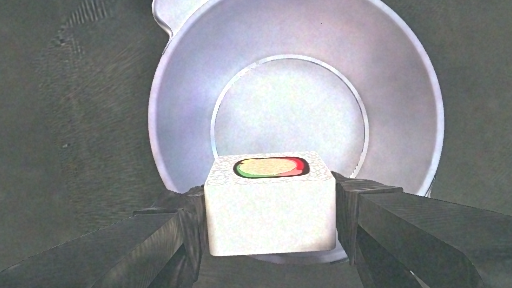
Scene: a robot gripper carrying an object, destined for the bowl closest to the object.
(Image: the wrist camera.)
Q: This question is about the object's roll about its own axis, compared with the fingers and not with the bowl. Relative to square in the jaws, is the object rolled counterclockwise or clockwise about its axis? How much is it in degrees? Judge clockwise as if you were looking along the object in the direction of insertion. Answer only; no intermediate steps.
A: 1° clockwise
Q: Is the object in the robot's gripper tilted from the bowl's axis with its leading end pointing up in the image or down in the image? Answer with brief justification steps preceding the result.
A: Leading end at (267, 180)
30 mm back along its center line: (270, 210)
If it were straight, that would be at (268, 178)
The difference has a component of 32.4 px down in the image
At about 3.36 px/mm, that's 32.4 / 3.36 = 9.6 mm
Its tail end leans asin(9.6 / 30) = 19° that way, so its leading end points up in the image
Answer: up
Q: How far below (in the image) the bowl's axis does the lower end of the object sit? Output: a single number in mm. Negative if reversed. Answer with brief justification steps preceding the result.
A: Leading end at (267, 180), bowl at (295, 112)
Gap along the axis ≈ 6.4 mm
Pushed straight in, it lands at (267, 180)
Its miss has a component of 67.5 px down in the image
Scale that way ≈ 2.49 px/mm
Offset = 67.5 / 2.49 = 27.1 mm
Answer: 27.1
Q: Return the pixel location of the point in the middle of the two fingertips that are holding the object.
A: (268, 191)
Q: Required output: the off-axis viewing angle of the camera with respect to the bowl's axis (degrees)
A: 12
